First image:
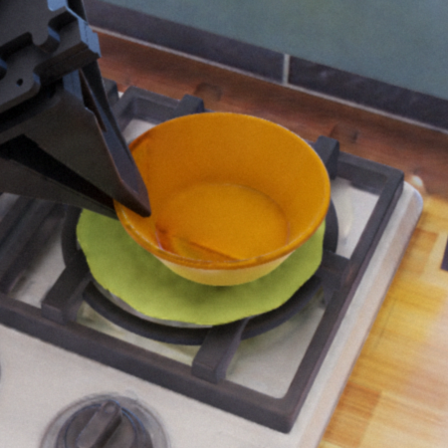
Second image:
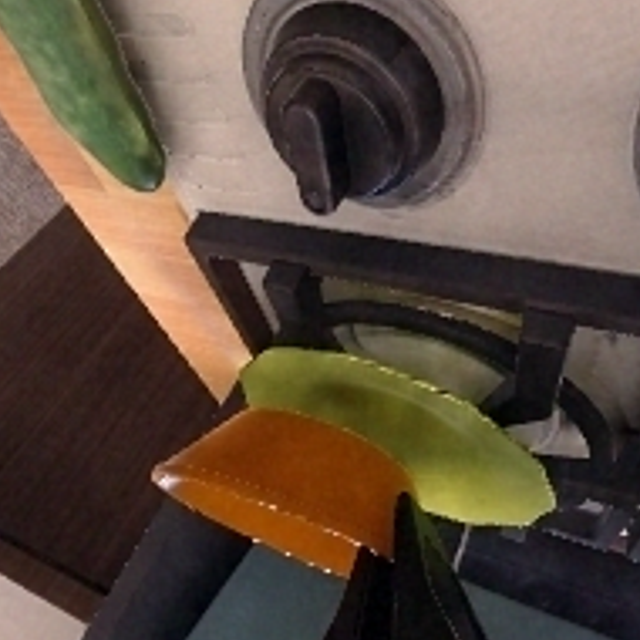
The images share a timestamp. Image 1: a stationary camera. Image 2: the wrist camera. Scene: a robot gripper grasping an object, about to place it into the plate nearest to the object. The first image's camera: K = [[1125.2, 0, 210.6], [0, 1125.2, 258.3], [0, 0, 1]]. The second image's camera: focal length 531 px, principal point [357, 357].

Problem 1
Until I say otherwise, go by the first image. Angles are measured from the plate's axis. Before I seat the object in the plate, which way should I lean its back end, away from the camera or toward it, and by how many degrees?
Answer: Toward the camera, by 4 degrees.

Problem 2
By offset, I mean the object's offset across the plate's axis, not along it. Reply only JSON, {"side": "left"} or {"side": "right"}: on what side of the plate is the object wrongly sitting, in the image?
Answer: {"side": "right"}

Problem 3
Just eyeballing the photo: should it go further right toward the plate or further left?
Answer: It should go further left.

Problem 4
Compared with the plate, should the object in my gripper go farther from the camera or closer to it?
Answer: It should go farther from the camera.

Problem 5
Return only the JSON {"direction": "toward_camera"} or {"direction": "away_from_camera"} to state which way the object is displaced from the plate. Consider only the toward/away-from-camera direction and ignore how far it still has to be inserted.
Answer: {"direction": "toward_camera"}
